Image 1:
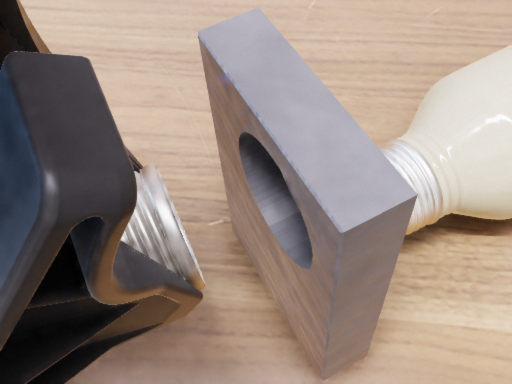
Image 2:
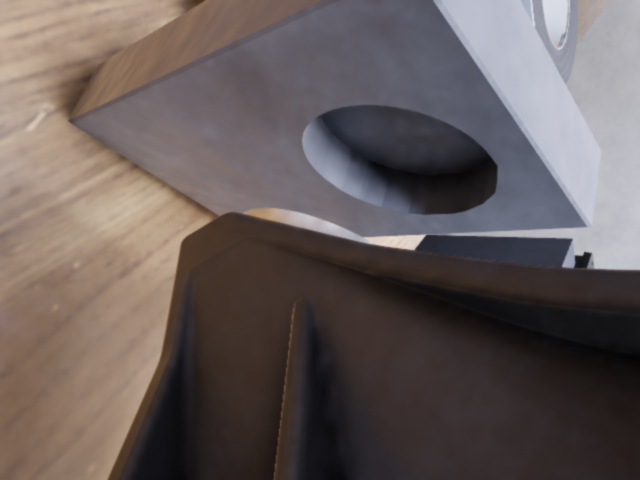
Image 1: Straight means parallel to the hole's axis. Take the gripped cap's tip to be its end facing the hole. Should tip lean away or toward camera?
away
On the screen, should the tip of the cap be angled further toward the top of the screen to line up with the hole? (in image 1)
Yes
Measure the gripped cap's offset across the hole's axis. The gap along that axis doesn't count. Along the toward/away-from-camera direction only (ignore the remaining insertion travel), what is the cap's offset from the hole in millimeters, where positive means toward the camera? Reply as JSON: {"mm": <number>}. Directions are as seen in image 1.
{"mm": -6.9}
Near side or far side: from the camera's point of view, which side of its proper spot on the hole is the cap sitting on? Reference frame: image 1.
Far side
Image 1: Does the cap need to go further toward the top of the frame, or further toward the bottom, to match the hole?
Further toward the bottom
